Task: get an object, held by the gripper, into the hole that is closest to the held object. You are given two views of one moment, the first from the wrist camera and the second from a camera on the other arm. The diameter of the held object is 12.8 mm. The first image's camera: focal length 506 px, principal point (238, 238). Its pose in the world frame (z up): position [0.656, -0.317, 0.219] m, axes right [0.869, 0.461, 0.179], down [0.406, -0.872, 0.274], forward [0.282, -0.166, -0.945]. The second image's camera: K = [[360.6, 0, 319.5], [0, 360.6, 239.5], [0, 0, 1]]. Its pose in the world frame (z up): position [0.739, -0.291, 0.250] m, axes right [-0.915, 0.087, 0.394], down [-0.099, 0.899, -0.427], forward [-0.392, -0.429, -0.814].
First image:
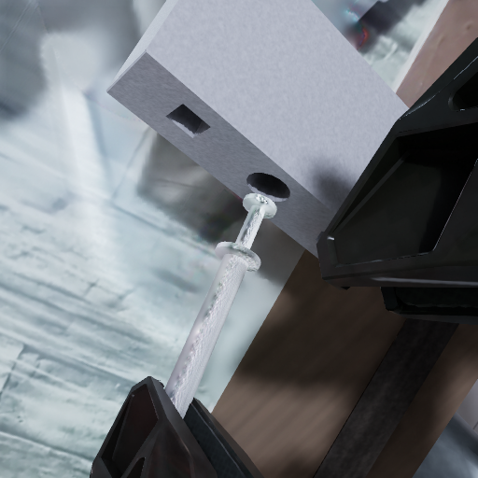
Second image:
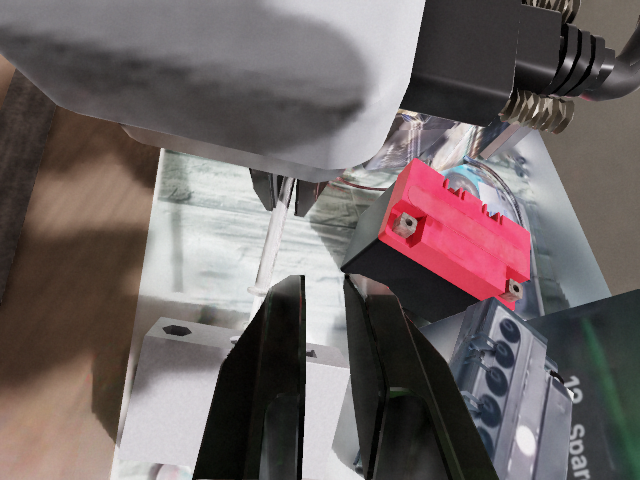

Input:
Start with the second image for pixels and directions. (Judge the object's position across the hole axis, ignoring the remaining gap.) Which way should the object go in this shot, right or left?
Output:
It should go left.
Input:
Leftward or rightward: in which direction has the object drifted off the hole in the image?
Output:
Rightward
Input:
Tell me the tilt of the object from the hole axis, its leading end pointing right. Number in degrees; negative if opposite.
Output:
0
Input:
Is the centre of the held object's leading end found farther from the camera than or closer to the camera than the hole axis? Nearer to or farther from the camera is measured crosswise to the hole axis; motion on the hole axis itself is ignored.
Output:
closer
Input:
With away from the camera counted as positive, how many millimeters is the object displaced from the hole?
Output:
-3.3 mm
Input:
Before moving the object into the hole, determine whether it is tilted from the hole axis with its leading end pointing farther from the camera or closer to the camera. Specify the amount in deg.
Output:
1° farther
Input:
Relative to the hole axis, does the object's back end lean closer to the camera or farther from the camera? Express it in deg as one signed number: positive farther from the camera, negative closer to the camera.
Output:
-1
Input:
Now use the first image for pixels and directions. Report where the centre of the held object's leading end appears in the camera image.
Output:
(260, 204)
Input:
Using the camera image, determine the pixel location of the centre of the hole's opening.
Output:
(268, 187)
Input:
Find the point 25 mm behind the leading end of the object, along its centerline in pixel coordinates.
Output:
(228, 279)
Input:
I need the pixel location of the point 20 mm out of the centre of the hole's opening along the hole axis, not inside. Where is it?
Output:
(243, 243)
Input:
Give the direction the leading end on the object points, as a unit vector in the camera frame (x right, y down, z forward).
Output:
[0.36, -0.83, 0.43]
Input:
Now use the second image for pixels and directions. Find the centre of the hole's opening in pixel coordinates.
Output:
(243, 341)
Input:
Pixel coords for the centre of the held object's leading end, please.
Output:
(251, 328)
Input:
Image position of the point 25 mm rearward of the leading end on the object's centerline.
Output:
(264, 277)
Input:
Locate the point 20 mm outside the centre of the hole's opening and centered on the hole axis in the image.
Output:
(253, 302)
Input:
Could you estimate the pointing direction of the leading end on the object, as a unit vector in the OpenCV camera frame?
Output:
[-0.24, 0.97, 0.07]
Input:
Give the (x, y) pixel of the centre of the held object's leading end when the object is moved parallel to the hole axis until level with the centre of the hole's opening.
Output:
(247, 345)
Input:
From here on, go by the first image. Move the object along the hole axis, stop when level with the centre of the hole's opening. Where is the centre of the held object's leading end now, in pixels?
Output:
(270, 180)
